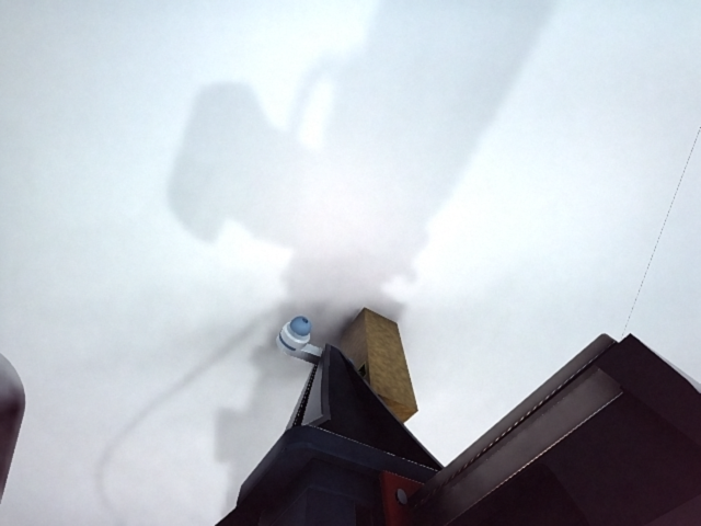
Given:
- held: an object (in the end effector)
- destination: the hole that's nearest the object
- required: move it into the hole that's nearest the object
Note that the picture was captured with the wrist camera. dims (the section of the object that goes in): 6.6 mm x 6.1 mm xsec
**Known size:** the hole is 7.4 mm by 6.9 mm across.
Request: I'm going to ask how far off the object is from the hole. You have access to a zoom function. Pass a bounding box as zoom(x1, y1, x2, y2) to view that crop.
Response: zoom(280, 310, 390, 420)
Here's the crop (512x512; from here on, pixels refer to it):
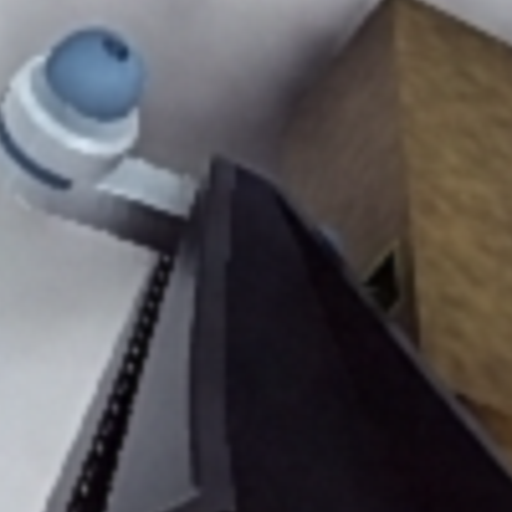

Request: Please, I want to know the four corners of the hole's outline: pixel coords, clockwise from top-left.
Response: [394, 246], [398, 301], [364, 338], [362, 283]

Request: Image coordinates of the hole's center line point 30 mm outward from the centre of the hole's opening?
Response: [141, 190]

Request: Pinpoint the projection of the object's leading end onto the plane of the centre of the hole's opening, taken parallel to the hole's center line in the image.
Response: [372, 291]

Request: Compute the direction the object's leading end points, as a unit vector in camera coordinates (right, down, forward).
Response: [0.84, 0.46, 0.30]

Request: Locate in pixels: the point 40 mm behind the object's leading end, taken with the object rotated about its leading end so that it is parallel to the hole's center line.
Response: [1, 133]

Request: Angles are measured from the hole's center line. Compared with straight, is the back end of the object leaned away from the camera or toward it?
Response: Toward the camera

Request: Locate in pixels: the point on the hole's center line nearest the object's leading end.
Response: [336, 273]

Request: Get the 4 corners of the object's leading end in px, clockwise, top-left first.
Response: [341, 233], [346, 277], [316, 312], [312, 267]

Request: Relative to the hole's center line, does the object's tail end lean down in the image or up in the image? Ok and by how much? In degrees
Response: down, 0.8 degrees

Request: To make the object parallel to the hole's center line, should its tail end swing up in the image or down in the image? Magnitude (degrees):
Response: up, 0.8 degrees

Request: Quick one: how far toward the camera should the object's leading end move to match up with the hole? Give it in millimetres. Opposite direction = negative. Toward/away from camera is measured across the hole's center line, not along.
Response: 1.9

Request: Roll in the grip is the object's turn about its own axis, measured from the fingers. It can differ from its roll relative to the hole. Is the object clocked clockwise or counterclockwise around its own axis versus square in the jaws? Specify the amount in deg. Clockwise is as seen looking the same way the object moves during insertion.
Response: Can't tell exactly from this view: probably between 31.0 degrees clockwise and 7.0 degrees counterclockwise. I'd look again from closer, or from another side.

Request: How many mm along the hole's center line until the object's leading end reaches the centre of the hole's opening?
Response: 5.8 mm

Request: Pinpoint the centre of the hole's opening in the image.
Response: [379, 292]

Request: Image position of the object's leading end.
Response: [328, 272]

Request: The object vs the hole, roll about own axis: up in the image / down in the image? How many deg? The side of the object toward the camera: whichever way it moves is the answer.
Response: Unclear from this view: somewhere between 32.0 degrees up and 7.0 degrees down. A closer look or another angle would help.

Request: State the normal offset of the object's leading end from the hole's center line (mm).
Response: 2.0 mm
